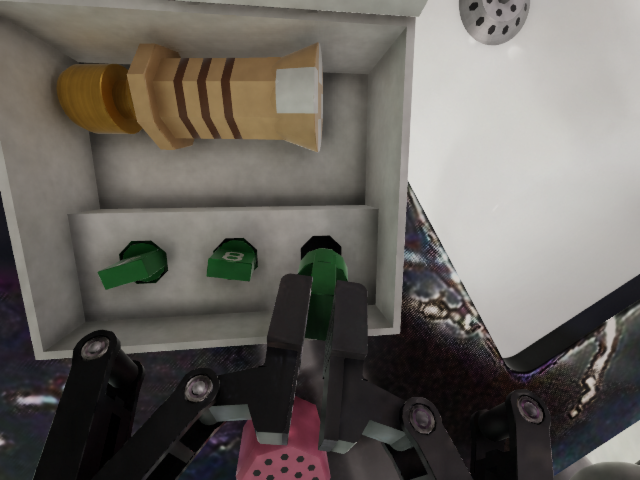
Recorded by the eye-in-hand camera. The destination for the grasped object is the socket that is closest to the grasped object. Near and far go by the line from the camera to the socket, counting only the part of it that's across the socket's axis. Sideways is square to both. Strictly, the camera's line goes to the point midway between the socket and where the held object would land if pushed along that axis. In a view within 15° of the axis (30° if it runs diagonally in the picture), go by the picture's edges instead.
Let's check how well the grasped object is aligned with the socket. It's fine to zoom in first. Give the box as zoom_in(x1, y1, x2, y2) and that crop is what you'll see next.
zoom_in(270, 180, 410, 320)
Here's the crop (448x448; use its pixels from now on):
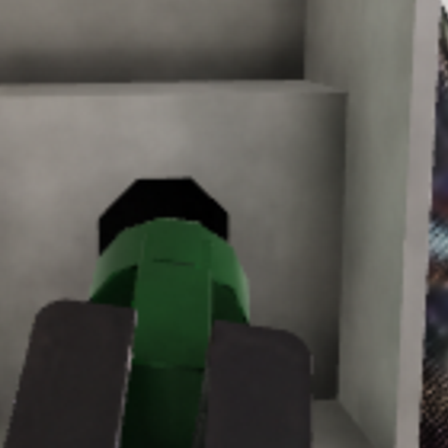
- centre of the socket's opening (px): (164, 243)
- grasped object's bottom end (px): (170, 276)
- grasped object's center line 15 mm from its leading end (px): (163, 357)
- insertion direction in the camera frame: [-0.13, -0.19, 0.97]
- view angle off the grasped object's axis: 31°
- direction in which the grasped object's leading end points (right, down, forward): [0.06, -0.43, 0.90]
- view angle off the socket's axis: 16°
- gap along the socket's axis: 25 mm
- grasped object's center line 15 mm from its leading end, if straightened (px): (193, 320)
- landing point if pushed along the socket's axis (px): (144, 224)
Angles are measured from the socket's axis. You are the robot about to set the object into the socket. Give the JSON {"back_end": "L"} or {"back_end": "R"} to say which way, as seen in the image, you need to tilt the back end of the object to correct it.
{"back_end": "R"}
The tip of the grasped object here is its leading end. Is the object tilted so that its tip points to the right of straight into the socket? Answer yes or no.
yes
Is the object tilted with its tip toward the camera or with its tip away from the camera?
It's tilted 8° with its tip toward the camera.
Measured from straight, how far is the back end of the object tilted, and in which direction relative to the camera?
8°, away from the camera
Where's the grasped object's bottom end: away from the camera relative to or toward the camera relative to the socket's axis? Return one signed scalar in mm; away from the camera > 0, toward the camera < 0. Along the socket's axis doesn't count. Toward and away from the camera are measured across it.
-4
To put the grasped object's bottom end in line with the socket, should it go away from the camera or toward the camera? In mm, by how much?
4 mm away
